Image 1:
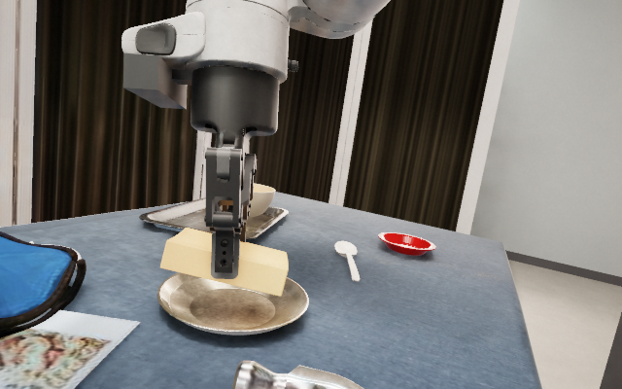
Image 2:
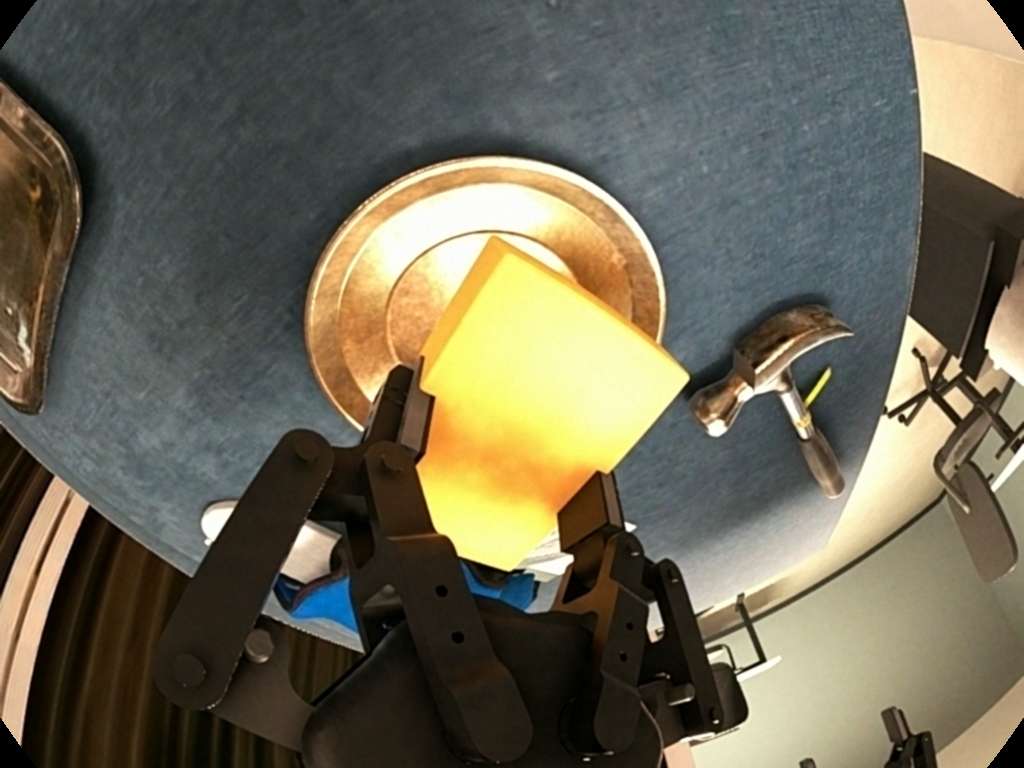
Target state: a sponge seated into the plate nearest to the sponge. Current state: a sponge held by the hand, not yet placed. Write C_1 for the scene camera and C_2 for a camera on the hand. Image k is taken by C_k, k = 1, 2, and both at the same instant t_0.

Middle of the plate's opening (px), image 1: (236,291)
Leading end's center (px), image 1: (227,271)
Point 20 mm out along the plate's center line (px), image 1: (238,271)
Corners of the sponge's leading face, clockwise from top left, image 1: (158,268), (179,249), (280,273), (283,297)
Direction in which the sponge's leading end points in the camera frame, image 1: [-0.26, 0.96, 0.04]
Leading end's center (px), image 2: (501,414)
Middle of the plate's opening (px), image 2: (492,349)
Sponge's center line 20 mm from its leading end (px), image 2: (508,449)
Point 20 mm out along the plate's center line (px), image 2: (498,383)
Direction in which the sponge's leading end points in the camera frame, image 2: [-0.13, -0.49, 0.86]
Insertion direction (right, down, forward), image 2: [-0.14, -0.63, 0.76]
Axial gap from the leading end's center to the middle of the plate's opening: 21.9 mm
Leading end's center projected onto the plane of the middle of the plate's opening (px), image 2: (494,375)
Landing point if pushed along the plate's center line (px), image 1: (224,294)
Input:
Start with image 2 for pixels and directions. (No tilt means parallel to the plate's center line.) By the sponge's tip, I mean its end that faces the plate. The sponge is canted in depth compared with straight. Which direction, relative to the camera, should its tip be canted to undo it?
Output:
Toward the camera
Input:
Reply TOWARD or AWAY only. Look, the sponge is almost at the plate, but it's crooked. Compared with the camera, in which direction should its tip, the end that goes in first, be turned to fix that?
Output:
TOWARD
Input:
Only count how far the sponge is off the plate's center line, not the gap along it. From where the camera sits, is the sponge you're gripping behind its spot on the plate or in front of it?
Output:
Behind
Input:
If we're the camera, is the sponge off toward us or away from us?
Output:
away from us
